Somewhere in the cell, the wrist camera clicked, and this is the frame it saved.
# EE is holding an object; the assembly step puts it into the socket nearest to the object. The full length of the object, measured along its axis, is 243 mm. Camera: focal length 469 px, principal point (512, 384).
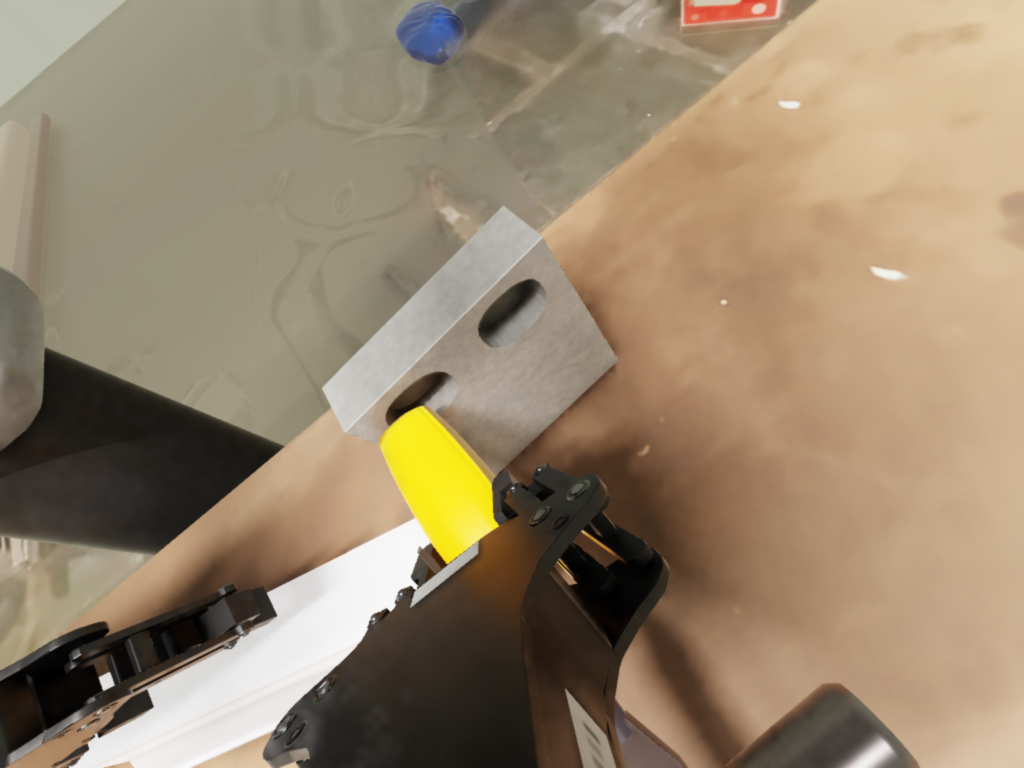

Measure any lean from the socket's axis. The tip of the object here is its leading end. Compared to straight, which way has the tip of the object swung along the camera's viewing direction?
Toward the camera
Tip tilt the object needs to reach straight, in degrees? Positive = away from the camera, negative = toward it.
+12.8°
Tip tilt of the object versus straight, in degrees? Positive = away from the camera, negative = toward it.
-12.8°
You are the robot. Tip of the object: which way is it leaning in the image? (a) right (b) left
b
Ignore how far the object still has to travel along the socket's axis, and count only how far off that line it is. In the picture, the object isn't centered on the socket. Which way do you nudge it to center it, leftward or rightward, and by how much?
Rightward, 11.0 mm
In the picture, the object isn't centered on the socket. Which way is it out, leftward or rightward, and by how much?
Leftward, 11.0 mm
